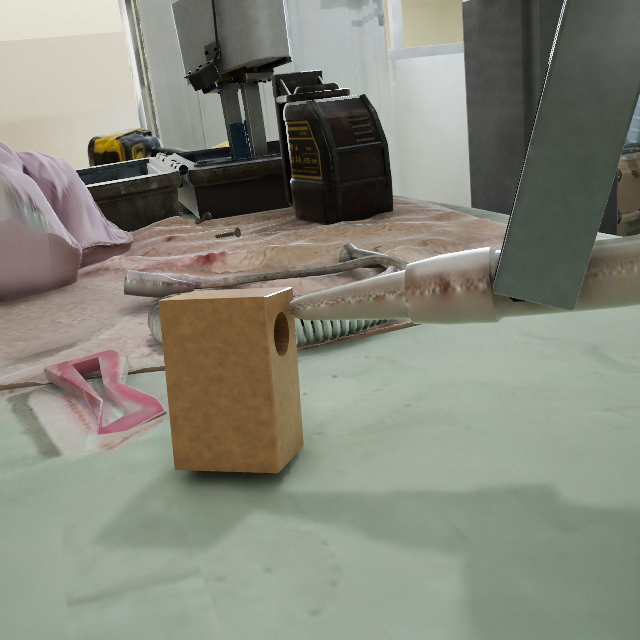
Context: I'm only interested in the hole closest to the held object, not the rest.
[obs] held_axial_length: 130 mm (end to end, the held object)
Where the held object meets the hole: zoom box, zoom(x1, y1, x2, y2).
zoom(260, 200, 480, 420)
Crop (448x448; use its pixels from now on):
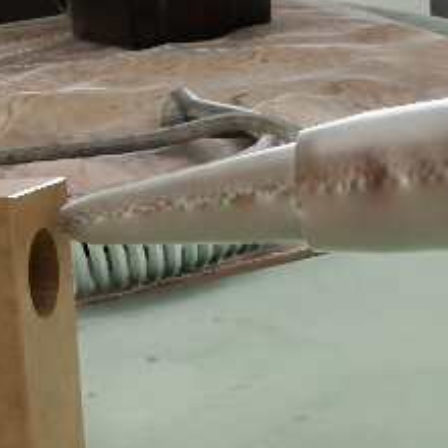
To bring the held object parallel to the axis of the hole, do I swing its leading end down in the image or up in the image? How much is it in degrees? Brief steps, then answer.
Leading end at (66, 222)
30 mm back along its center line: (270, 195)
If it were straight, that would be at (274, 216)
The difference has a component of 20.6 px up in the image
At about 7.32 px/mm, that's 20.6 / 7.32 = 2.8 mm
Its tail end leans asin(2.8 / 30) = 5° that way, so its leading end points down in the image
So: 5° up
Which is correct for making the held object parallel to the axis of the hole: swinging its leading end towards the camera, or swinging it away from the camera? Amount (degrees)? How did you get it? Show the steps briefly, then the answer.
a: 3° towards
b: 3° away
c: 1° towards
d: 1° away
If it were straight, the held object would be seen about 72° from end-on
It's seen about 69° from end-on
Its tail end leans 72 - 69 = 3° towards the camera, so its leading end points away from the camera
So: a
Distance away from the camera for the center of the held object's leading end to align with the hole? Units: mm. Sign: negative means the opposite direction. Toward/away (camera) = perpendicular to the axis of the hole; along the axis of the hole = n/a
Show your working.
Leading end at (66, 222), hole at (44, 273)
Gap along the axis ≈ 1.5 mm
Pushed straight in, it lands at (56, 223)
Its miss has a component of 13.7 px away from the camera
Scale that way ≈ 2.24 px/mm
Offset = 13.7 / 2.24 = 6.1 mm
So: -6.1
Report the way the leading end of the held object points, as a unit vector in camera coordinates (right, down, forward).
[-0.94, 0.12, 0.32]
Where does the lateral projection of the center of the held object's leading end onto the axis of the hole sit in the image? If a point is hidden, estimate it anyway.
(54, 273)
